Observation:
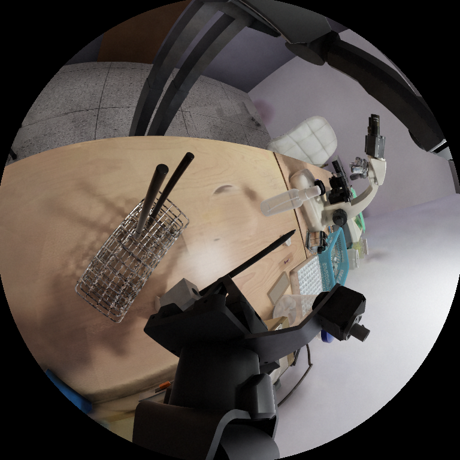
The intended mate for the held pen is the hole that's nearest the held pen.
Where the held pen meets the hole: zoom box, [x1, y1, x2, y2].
[160, 230, 260, 330]
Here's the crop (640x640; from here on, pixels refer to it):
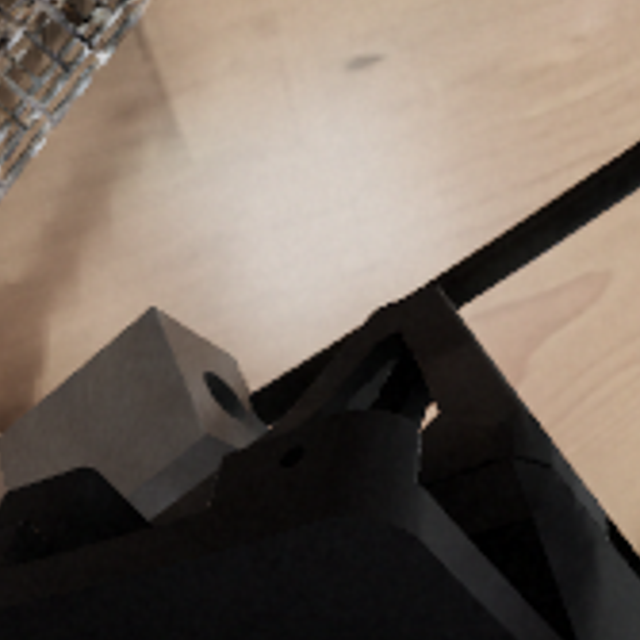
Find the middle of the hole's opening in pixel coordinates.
[225, 396]
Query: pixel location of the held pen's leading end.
[259, 411]
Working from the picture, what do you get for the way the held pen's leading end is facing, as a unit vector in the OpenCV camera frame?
[-0.83, 0.55, -0.06]
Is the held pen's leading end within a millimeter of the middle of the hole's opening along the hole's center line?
yes
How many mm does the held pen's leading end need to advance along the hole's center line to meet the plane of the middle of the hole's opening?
1.0 mm
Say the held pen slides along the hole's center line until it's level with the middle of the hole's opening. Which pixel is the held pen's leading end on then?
[255, 414]
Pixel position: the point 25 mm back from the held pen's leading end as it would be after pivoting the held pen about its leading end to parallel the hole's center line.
[354, 333]
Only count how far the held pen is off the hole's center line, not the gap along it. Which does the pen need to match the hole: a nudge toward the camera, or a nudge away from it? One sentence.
It needs a nudge toward the camera.
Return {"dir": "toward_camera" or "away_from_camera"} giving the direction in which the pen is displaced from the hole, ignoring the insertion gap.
{"dir": "away_from_camera"}
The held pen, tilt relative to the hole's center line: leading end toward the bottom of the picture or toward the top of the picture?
up
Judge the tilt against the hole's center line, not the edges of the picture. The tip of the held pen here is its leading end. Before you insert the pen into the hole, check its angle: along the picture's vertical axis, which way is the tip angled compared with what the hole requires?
Up
